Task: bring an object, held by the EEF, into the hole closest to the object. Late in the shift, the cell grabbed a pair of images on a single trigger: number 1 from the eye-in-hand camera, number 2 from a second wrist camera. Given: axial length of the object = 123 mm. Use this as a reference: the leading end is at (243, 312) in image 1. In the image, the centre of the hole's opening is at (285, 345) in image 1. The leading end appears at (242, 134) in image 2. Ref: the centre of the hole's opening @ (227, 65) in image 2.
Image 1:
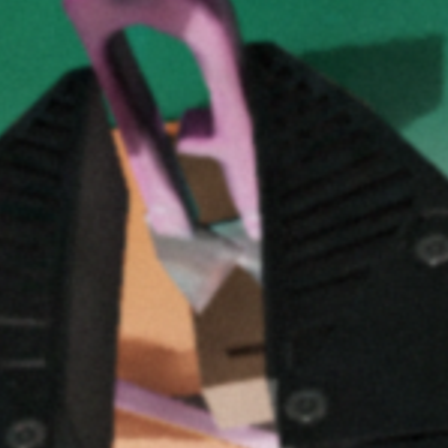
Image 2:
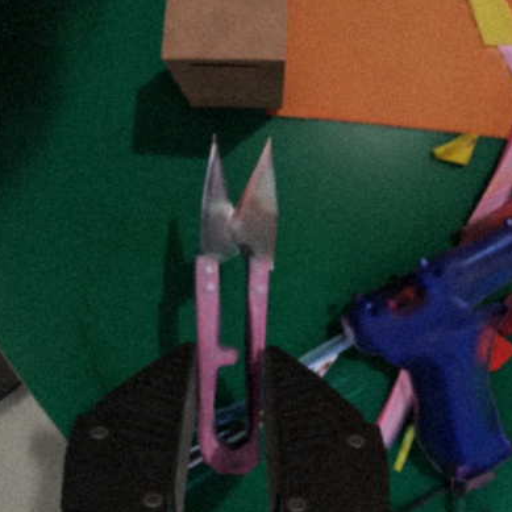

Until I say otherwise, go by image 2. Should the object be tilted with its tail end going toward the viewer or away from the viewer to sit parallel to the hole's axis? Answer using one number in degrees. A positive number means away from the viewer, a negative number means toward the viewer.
0

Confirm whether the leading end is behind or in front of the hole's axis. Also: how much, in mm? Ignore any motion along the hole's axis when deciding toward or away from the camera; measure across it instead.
in front, 1.6 mm

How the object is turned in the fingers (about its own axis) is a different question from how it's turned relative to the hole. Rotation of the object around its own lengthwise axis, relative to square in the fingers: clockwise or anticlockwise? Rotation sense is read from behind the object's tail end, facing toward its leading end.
clockwise

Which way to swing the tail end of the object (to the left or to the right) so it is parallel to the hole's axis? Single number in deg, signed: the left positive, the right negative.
0

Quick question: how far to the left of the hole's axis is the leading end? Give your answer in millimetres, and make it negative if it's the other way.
-6.6

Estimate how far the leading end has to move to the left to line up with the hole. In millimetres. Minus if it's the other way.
6.6
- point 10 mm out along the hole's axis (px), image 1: (280, 329)
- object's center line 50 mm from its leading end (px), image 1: (206, 205)
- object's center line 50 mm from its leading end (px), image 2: (237, 278)
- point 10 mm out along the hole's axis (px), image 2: (225, 91)
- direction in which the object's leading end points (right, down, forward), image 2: [0.03, -1.00, 0.05]
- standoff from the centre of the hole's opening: 25.9 mm
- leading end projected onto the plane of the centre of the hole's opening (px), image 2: (245, 64)
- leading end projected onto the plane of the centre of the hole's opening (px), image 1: (257, 354)
